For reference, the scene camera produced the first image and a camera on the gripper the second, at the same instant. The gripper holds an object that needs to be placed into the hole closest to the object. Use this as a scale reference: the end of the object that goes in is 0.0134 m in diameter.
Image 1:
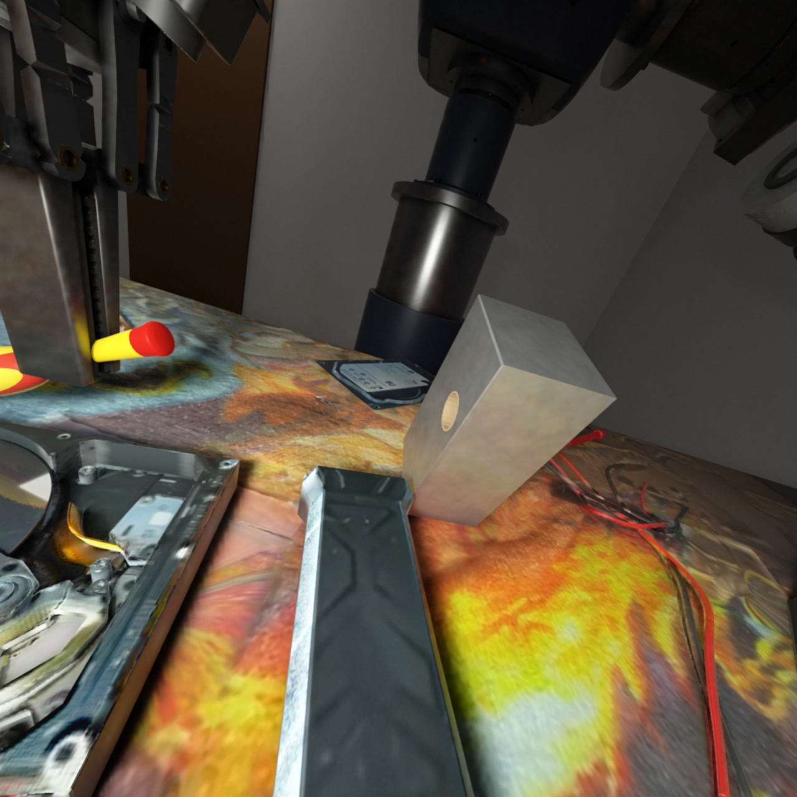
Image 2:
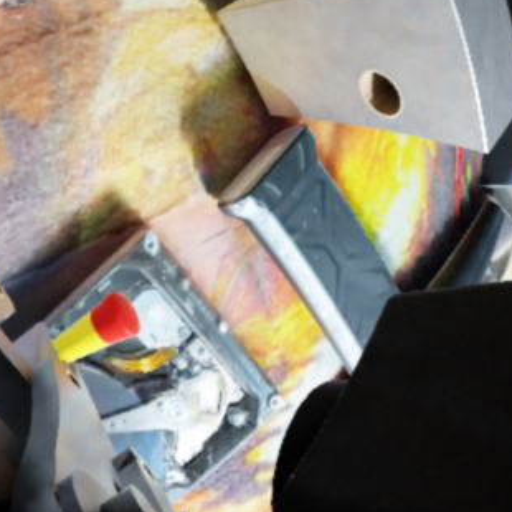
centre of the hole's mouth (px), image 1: (449, 411)
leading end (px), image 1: (164, 337)
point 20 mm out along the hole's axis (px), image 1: (407, 400)
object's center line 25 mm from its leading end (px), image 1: (101, 350)
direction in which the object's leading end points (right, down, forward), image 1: [0.98, -0.19, -0.03]
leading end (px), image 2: (129, 310)
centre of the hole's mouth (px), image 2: (380, 94)
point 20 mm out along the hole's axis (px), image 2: (351, 120)
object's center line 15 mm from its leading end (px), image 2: (86, 336)
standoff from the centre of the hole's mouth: 116.3 mm
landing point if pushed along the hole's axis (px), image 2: (381, 95)
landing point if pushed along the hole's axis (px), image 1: (449, 411)

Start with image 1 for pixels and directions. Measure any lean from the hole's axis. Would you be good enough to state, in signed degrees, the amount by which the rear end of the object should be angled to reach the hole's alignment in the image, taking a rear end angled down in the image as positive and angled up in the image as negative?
-25°

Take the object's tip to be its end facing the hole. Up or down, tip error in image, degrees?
Up 25°

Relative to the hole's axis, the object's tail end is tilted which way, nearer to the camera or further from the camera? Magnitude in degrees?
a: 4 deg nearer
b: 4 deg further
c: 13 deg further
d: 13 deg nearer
c

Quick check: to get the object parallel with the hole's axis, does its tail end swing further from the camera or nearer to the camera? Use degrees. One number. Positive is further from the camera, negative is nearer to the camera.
-13

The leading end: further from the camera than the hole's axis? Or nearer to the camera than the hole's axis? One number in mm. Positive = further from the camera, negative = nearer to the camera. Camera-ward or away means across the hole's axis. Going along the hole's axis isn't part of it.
-0.4

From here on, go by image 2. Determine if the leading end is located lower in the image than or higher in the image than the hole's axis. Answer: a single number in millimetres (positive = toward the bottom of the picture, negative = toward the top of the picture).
0.4

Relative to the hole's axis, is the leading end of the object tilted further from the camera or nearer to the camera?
nearer
